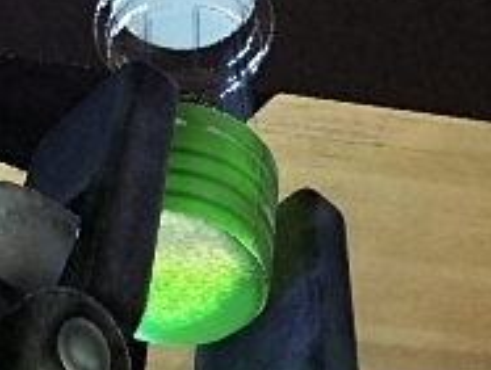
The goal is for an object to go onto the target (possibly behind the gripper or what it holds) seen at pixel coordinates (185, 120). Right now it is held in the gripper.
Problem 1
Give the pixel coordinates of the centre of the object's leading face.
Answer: (183, 170)
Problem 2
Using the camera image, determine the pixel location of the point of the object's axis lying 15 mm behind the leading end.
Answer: (165, 266)
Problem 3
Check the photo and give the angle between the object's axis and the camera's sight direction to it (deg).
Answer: 48.8°
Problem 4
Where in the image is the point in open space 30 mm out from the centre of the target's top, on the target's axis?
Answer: (189, 313)
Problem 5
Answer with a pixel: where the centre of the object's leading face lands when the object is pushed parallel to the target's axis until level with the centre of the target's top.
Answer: (183, 125)
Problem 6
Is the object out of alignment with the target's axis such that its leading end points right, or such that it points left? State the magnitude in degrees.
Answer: right, 9.0°
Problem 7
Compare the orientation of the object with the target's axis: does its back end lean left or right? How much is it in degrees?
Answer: left, 9.0°
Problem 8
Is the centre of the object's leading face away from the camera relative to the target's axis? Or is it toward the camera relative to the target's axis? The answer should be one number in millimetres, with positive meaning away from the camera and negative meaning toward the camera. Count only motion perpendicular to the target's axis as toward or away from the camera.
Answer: 1
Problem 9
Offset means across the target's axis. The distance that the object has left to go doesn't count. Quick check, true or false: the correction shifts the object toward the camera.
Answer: True
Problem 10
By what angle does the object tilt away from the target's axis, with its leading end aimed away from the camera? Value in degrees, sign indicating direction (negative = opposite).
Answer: -0.1
